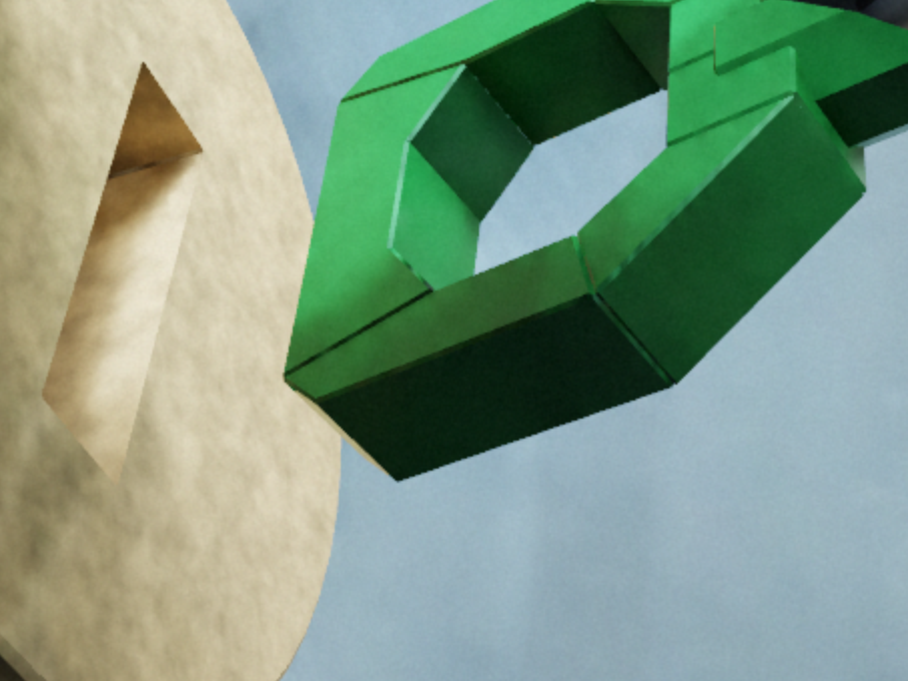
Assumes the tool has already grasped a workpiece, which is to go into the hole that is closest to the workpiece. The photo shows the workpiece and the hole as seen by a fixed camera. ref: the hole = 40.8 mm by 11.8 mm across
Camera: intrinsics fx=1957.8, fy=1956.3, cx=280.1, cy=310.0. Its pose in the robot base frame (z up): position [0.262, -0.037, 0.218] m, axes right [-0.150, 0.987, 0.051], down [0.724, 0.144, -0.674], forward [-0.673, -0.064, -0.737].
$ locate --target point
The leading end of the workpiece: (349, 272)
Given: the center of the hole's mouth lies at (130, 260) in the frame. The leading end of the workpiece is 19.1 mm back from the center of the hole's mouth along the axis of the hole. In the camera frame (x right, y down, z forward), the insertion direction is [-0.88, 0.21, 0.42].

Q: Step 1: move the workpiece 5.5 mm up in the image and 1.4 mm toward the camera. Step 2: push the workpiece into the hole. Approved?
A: No. Tilt the workpiece's tail end 8° down in the image and 7° away from the camera, pivoting on its leading end. Then make that move, and push it straight in.
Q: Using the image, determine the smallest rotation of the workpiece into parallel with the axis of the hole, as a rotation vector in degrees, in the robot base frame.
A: [-11, 0, 0]
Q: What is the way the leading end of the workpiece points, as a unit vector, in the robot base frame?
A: [-0.01, -0.75, -0.66]
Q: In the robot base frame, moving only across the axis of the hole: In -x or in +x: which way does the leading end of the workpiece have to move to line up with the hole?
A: -x
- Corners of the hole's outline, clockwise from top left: (142, 59), (204, 150), (117, 487), (40, 396)
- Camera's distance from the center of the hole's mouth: 17.0 cm
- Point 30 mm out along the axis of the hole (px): (447, 177)
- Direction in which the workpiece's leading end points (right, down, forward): [-0.78, 0.33, 0.54]
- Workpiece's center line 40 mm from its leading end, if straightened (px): (829, 153)
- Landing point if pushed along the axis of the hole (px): (154, 320)
